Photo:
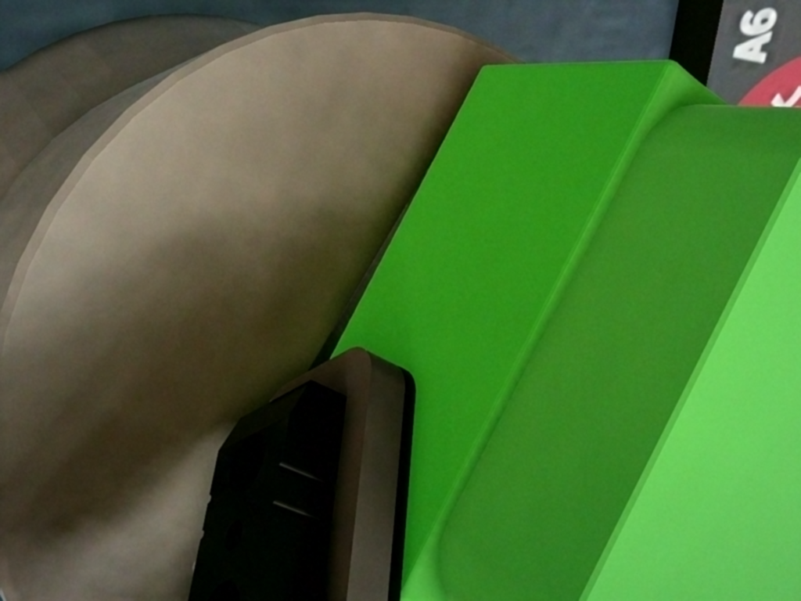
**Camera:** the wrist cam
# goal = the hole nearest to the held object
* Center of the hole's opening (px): (406, 414)
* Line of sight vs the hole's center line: 34.0°
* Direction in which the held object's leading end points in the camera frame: [-0.49, -0.20, 0.85]
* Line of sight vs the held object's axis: 35.4°
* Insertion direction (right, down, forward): [-0.53, -0.06, 0.85]
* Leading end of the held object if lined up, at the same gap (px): (438, 425)
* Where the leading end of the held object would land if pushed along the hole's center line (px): (425, 308)
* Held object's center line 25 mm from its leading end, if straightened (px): (579, 328)
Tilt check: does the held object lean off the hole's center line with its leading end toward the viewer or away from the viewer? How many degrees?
Away, 0.4°
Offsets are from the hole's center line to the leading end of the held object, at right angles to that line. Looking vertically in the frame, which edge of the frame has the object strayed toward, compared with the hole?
The top edge
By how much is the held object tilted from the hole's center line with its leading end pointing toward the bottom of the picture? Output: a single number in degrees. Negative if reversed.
-8.4
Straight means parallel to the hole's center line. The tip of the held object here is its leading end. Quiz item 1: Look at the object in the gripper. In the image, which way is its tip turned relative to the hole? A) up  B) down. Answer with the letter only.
A
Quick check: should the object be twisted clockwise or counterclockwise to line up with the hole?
clockwise
